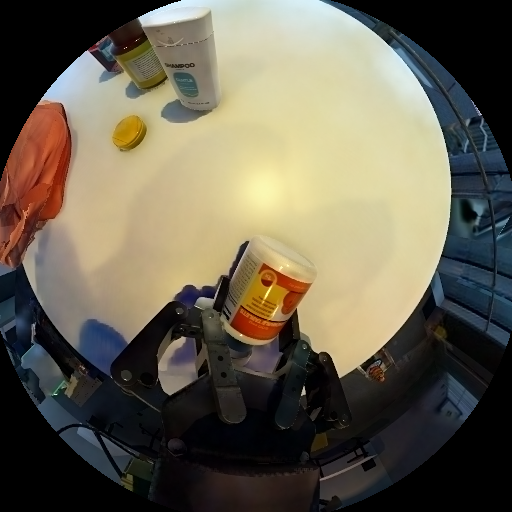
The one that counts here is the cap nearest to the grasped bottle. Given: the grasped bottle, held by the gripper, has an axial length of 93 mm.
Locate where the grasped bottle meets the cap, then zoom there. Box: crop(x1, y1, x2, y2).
crop(150, 200, 370, 420)
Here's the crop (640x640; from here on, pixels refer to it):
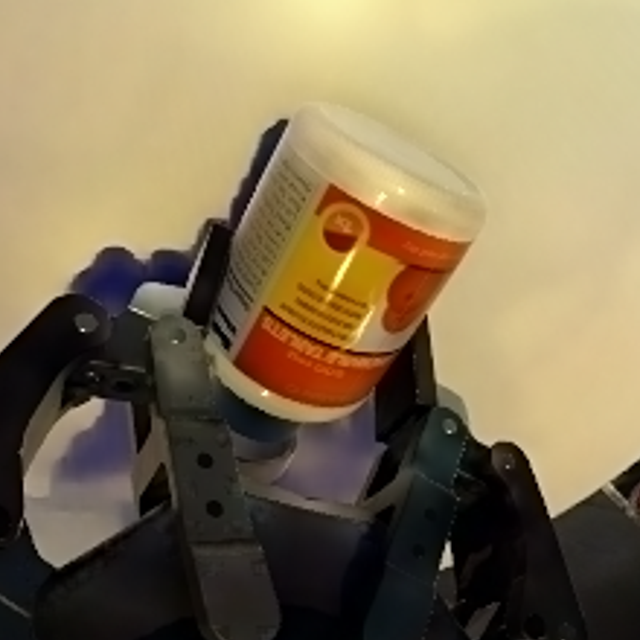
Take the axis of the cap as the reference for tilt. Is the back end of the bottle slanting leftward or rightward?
It slants rightward.
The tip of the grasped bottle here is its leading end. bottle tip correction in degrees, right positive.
8
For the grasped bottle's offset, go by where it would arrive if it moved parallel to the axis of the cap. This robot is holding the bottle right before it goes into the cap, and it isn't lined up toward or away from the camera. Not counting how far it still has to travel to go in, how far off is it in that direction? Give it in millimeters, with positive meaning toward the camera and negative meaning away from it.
+9.7 mm
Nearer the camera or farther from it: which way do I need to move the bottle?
Farther from it.
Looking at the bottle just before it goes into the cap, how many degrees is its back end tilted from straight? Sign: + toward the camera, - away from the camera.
+6°
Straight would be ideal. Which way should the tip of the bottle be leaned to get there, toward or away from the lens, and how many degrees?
Toward the lens, 6°
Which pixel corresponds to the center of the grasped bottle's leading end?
(253, 400)
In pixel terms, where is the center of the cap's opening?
(244, 424)
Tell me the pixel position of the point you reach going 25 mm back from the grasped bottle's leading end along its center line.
(286, 346)
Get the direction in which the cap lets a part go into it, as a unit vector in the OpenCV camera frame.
[-0.34, 0.93, 0.15]
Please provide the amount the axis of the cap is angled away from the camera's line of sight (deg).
53
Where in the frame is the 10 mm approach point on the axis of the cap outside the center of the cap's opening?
(252, 403)
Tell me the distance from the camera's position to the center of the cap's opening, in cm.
19.5 cm
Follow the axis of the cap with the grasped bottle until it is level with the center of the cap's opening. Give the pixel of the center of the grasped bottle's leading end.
(237, 440)
